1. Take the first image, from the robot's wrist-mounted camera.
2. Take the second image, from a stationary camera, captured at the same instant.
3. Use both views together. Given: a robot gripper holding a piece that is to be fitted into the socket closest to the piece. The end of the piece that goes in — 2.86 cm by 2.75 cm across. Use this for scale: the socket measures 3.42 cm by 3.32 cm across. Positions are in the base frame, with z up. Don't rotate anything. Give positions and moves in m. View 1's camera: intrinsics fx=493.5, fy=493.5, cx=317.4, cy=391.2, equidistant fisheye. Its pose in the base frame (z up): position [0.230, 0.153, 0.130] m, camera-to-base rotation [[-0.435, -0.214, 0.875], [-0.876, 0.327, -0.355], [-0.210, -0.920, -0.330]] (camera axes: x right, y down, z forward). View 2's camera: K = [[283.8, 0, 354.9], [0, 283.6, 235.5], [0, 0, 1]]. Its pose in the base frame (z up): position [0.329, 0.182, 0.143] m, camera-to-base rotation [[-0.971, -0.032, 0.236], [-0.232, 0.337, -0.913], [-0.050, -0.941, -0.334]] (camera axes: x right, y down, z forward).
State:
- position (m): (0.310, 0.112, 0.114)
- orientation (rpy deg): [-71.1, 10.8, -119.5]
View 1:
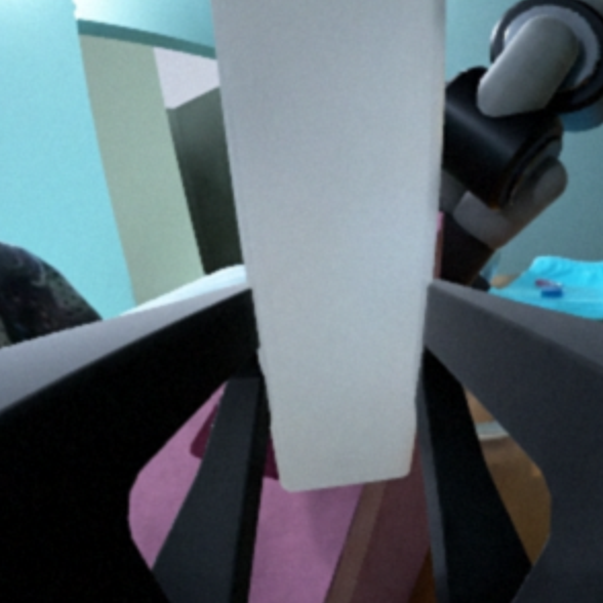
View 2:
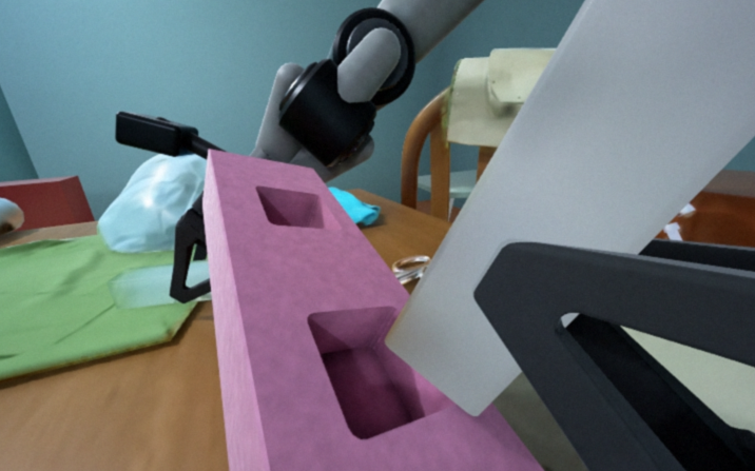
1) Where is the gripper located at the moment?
(0.310, 0.112, 0.114)
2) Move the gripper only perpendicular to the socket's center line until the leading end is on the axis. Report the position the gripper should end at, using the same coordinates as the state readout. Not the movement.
(0.325, 0.121, 0.120)
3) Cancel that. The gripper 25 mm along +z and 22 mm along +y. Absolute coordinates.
(0.310, 0.134, 0.139)
